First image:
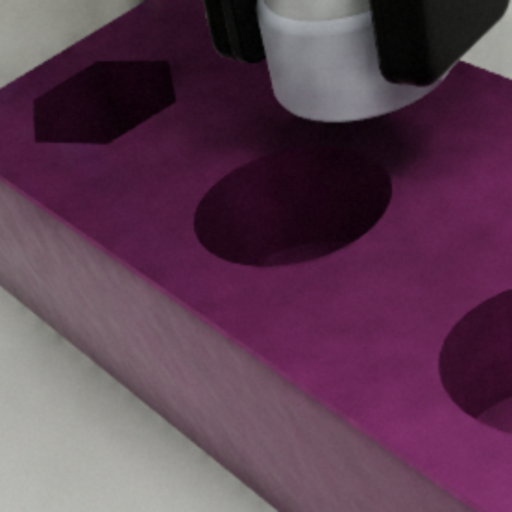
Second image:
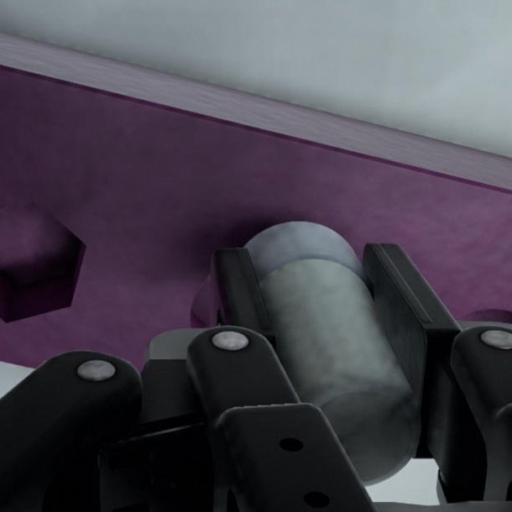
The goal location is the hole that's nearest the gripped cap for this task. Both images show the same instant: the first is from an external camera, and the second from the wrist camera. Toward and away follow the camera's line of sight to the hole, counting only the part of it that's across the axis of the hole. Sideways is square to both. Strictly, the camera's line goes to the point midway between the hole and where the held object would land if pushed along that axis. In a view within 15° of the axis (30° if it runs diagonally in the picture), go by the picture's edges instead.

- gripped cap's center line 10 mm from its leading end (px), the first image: [352, 8]
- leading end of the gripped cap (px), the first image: [363, 71]
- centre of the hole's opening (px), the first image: [290, 204]
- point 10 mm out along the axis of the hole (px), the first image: [278, 147]
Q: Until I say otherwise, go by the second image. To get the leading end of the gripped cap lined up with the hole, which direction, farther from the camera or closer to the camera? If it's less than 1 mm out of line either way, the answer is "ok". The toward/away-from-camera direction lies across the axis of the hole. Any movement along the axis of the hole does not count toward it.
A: farther
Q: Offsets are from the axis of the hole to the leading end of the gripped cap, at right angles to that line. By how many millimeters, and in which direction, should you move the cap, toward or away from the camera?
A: 12 mm away from the camera
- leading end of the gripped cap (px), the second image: [294, 280]
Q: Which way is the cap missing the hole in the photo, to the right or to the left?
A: It's missing it to the right.
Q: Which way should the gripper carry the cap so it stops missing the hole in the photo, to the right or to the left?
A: It should carry it to the left.
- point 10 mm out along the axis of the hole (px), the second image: [264, 339]
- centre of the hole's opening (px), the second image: [257, 317]
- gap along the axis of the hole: 14 mm
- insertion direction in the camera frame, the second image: [-0.01, -0.31, 0.95]
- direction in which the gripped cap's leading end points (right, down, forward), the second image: [0.00, -0.32, 0.95]
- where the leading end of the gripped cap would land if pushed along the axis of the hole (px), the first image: [375, 152]
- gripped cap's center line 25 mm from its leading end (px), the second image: [320, 344]
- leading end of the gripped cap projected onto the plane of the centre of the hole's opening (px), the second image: [282, 252]
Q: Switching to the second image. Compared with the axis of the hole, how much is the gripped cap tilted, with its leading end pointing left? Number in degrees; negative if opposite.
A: -0.6
